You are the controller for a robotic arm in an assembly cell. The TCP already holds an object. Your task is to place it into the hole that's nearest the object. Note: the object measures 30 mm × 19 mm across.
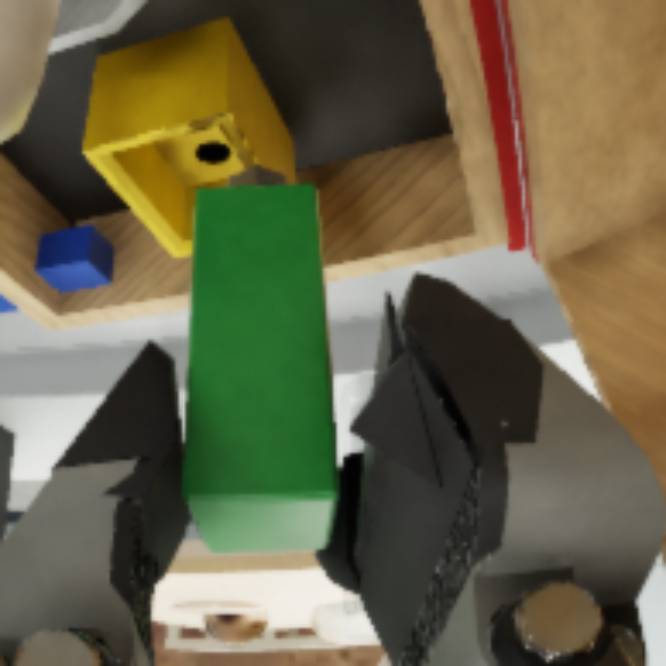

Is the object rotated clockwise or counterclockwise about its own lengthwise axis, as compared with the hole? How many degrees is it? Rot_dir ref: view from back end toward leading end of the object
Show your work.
Across its leading end, its midline runs from (229, 206) to (287, 203)
Matched to the hole, that would run from (231, 211) to (285, 198)
So it's rolled about 17° clockwise
Final answer: clockwise, 17°
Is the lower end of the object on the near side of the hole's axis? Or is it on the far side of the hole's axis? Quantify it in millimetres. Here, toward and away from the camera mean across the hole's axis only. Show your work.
Leading end at (258, 204), hole at (197, 195)
Gap along the axis ≈ 5.0 mm
Pushed straight in, it lands at (257, 181)
Its miss has a component of 14.1 px to the near side
Scale that way ≈ 3.25 px/mm
Offset = 14.1 / 3.25 = 4.3 mm
Final answer: near side, 4.3 mm
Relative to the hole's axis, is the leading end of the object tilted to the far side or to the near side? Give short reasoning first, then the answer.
If it were straight, the object would be seen about 56° from end-on
It's seen about 51° from end-on
Its back end leans 56 - 51 = 5° to the near side, so its leading end points to the far side
Final answer: far side
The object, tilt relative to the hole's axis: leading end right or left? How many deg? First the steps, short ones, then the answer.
Leading end at (258, 204)
50 mm back along its center line: (263, 487)
If it were straight, that would be at (266, 493)
The difference has a component of 3.3 px left
At about 7.19 px/mm, that's 3.3 / 7.19 = 0.5 mm
Its back end leans asin(0.5 / 50) = 1° that way, so its leading end points right
Final answer: right, 1°
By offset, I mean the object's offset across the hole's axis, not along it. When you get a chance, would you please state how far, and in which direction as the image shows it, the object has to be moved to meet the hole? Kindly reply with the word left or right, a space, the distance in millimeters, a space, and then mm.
left 10.7 mm
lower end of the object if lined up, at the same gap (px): (197, 218)
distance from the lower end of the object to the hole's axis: 11.5 mm
